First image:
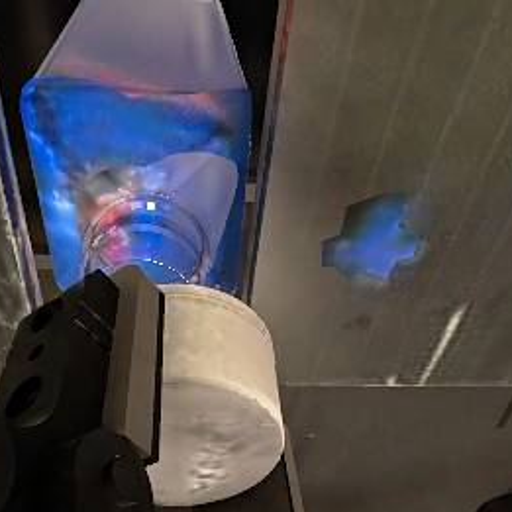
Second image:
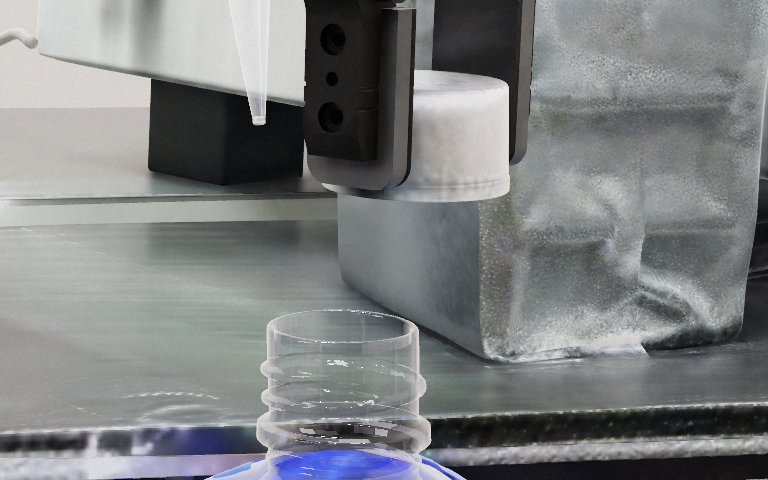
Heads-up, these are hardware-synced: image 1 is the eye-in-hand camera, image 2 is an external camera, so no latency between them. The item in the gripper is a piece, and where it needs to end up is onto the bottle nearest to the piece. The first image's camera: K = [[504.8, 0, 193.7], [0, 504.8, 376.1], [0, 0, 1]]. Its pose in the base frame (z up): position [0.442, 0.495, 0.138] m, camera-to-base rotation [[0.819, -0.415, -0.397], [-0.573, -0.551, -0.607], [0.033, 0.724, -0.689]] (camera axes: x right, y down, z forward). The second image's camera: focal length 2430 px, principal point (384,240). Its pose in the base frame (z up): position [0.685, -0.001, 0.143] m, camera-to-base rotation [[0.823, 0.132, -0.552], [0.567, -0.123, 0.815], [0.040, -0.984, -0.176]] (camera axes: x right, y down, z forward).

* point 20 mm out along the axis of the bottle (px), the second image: (346,235)
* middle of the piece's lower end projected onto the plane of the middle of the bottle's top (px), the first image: (175,273)
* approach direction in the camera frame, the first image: [-0.03, -0.72, 0.69]
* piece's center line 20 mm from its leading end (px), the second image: (418,95)

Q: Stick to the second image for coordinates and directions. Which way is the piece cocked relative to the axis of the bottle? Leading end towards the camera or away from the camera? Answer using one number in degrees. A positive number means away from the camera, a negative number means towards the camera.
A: 0
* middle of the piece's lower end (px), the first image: (176,361)
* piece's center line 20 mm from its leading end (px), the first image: (177,439)
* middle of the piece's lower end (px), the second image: (415,187)

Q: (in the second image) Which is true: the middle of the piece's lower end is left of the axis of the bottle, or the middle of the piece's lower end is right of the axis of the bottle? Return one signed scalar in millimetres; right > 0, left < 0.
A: 14.5

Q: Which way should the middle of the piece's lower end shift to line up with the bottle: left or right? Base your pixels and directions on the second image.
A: left
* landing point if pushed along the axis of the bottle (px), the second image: (409,332)
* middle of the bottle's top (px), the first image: (141,310)

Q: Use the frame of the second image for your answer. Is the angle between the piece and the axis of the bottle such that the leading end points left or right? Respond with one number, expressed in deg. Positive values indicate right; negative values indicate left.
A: 1

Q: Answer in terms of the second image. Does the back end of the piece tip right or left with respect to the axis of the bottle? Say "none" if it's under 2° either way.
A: none

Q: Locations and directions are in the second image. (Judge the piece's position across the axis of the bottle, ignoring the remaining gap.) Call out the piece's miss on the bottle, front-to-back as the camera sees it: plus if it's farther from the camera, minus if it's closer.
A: -4.5 mm

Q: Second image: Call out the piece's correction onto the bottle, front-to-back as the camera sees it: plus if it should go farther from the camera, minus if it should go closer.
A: +4.5 mm
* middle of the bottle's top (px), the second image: (343,325)
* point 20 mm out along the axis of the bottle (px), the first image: (138,362)

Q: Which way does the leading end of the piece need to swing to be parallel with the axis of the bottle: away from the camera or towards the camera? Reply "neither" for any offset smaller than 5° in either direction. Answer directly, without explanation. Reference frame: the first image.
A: neither
